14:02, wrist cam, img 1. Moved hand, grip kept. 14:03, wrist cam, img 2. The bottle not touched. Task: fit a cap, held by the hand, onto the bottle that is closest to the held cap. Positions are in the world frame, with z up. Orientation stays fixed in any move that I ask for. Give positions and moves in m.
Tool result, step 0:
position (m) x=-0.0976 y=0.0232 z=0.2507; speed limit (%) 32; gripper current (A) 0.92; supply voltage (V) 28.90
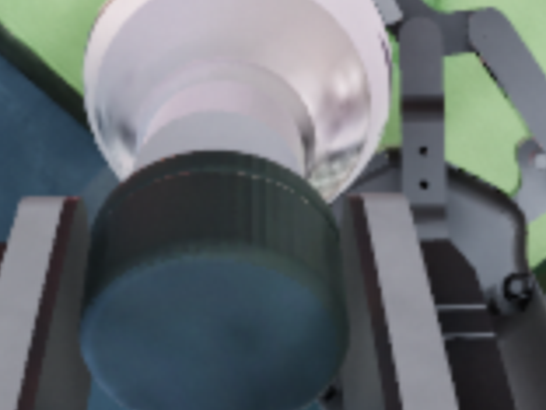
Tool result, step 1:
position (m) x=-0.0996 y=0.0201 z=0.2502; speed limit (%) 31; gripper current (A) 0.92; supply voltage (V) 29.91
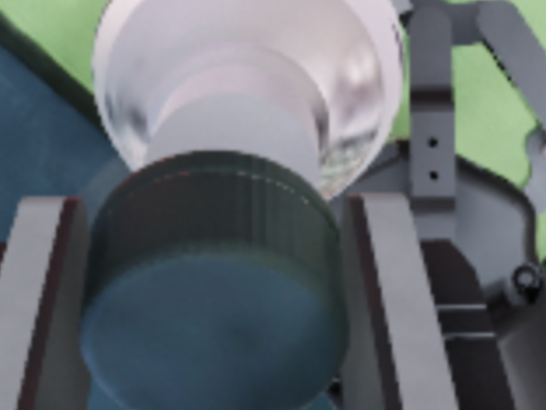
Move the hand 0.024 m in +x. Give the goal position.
x=-0.0756 y=0.0201 z=0.2502
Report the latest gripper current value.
0.92 A
